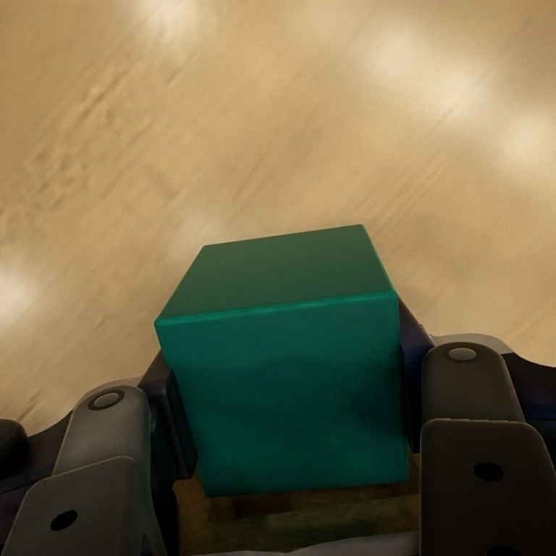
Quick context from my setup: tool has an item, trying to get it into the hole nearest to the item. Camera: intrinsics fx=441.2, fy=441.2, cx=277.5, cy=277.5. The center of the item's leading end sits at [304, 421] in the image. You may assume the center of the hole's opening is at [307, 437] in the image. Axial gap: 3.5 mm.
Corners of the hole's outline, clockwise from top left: [225, 400], [374, 380], [430, 493], [207, 522]
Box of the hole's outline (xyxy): [207, 380, 430, 522]
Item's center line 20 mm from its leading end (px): [293, 356]
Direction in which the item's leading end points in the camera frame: [0.15, 0.92, 0.37]
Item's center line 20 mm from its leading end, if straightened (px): [295, 351]
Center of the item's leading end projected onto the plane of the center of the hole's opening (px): [306, 432]

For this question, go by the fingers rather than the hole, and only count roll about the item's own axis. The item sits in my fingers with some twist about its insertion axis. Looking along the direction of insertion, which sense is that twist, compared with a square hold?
Clockwise

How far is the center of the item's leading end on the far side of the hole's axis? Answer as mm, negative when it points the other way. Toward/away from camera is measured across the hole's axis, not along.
2.1

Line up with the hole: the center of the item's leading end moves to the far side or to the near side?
Near side

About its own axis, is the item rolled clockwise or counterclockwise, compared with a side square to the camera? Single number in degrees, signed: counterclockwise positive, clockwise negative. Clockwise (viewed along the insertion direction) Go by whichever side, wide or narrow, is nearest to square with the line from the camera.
-6

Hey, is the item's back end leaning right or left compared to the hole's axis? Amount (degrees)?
2° left

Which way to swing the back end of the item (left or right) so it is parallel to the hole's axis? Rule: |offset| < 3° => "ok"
ok

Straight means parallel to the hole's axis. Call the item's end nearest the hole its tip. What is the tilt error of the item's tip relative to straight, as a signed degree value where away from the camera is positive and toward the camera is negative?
+6°

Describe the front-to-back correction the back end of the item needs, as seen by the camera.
Leaning away from the camera
